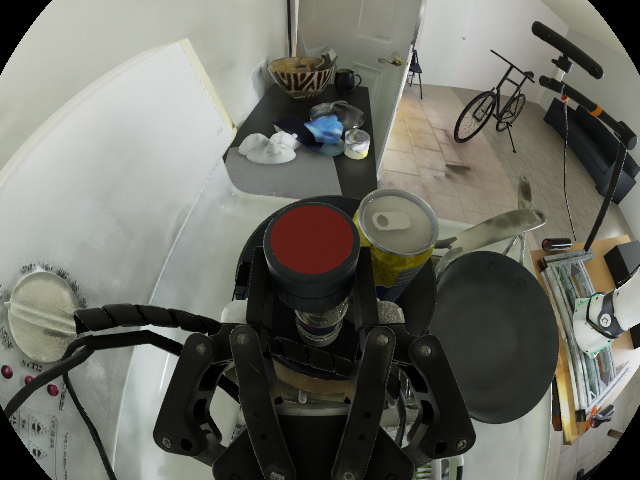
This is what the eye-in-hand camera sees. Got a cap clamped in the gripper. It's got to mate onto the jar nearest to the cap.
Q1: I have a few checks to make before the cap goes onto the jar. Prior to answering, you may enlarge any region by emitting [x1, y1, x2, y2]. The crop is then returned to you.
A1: [230, 240, 380, 390]
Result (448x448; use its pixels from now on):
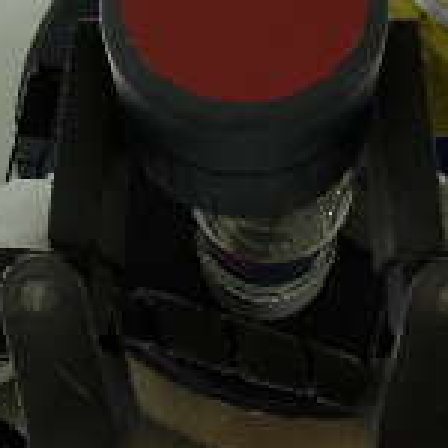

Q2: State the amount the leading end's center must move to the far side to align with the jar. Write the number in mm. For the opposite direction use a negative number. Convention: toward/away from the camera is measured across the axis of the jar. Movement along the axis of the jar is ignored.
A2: 5

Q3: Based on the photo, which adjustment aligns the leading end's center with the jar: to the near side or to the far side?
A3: Far side
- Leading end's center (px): [247, 100]
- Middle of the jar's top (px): [272, 161]
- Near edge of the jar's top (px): [271, 231]
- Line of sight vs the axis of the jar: 21°
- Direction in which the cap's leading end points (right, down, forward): [-0.01, 0.56, 0.83]
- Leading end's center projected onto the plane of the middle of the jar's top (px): [248, 180]
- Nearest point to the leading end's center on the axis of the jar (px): [277, 76]
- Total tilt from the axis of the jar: 1°
